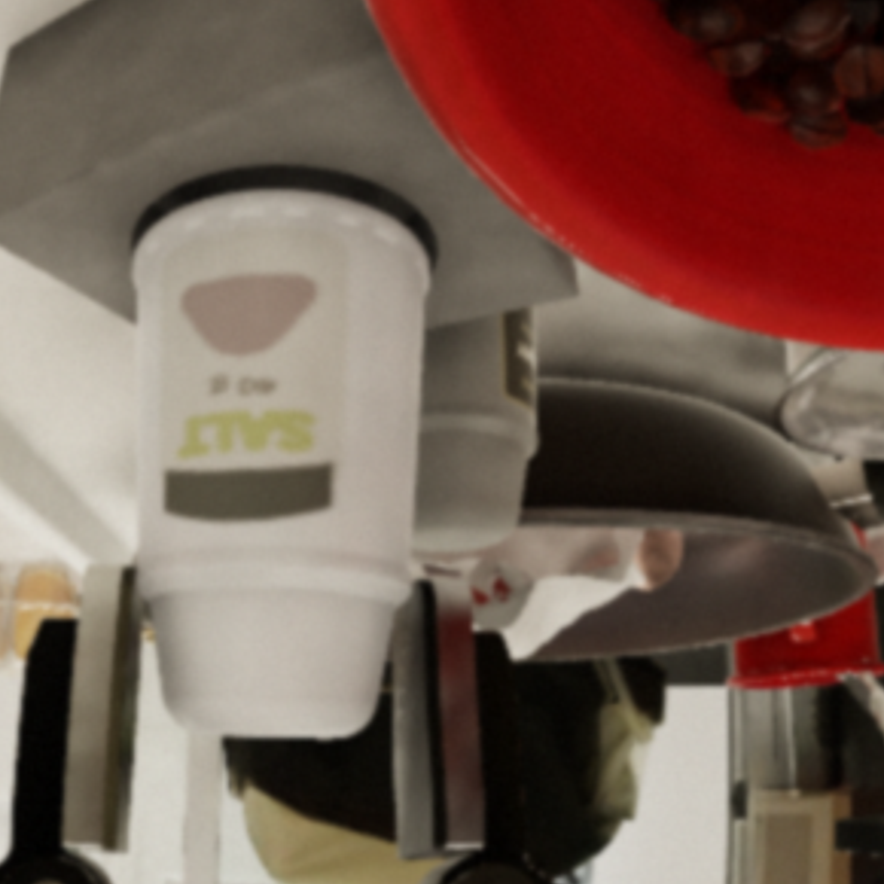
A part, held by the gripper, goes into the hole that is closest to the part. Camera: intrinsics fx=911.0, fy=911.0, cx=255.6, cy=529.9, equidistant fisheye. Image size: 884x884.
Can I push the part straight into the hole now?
Yes. It's lined up and straight, so slide it straight in.
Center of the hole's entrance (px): (284, 256)
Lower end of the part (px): (281, 270)
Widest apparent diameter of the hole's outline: 306 px
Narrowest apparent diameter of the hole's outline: 161 px
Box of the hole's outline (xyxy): [131, 164, 437, 325]
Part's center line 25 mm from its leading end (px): (277, 419)
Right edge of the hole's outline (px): (436, 263)
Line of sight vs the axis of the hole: 58.4°
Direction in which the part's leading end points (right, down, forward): [0.03, -0.97, 0.23]
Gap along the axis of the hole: 3 mm
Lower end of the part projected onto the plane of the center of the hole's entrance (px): (281, 255)
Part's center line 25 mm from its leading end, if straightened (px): (276, 417)
